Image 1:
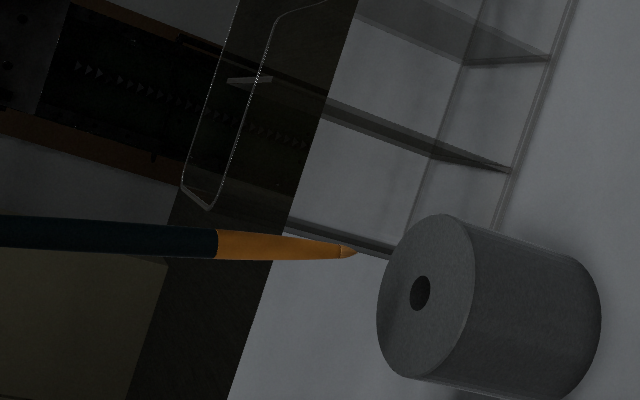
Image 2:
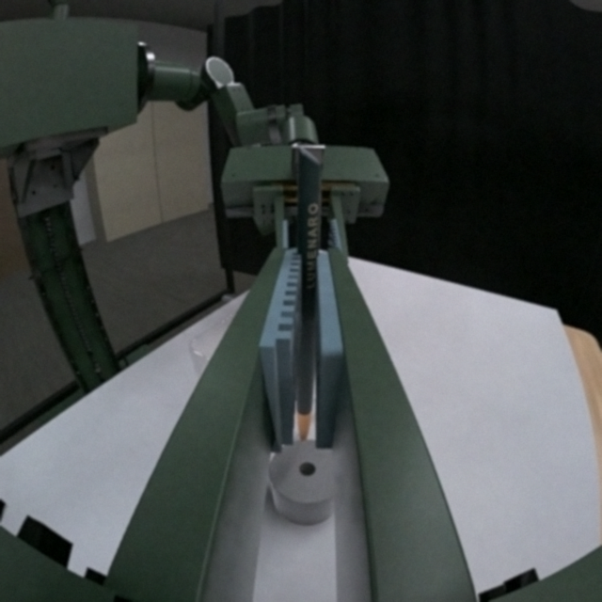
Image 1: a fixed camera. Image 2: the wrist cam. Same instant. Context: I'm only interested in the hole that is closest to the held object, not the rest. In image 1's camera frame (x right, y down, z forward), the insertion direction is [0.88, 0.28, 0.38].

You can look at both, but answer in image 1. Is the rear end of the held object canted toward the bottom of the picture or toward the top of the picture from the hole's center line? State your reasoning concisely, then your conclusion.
Leading end at (357, 252)
50 mm back along its center line: (182, 241)
If it were straight, that would be at (185, 202)
The difference has a component of 38.6 px toward the bottom of the picture
At about 4.07 px/mm, that's 38.6 / 4.07 = 9.5 mm
Its rear end leans asin(9.5 / 50) = 11° that way, so its leading end points toward the top of the picture
Answer: Down

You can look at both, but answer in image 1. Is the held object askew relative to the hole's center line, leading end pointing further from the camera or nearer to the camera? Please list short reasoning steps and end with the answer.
If it were straight, the held object would be seen about 63° from end-on
It's seen about 58° from end-on
Its rear end leans 63 - 58 = 5° nearer to the camera, so its leading end points further from the camera
Answer: Further

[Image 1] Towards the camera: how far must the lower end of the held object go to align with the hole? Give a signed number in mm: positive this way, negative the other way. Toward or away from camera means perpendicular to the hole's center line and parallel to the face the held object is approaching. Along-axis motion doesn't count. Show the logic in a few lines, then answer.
Image 1: leading end at (357, 252), hole at (419, 293)
Image 2: leading end at (303, 441), hole at (307, 469)
Let g be the gap along the axis, d the offset away from image 1's camera, and s the offset downward in image 1
s ≈ -6.0 mm
In image 1 it looks 19.2 mm out along the axis: 0.85 g + 0.53 d + 0.01 s = 19.2
In image 2 it looks -2.8 mm across the axis (right is positive): -0.92 d - 0.39 s = -2.8
Solving: g = 19.2 mm, d = 5.6 mm
Answer: 5.6
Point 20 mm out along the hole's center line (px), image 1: (358, 276)
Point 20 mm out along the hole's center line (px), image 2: (307, 452)
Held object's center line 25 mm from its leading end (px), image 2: (303, 424)
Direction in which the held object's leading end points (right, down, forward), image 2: [0.00, 0.75, 0.66]
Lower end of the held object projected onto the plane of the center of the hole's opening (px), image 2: (303, 458)
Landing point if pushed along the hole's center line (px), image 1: (415, 269)

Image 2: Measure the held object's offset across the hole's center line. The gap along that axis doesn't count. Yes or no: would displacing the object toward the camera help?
Yes

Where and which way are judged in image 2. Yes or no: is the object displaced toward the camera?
No
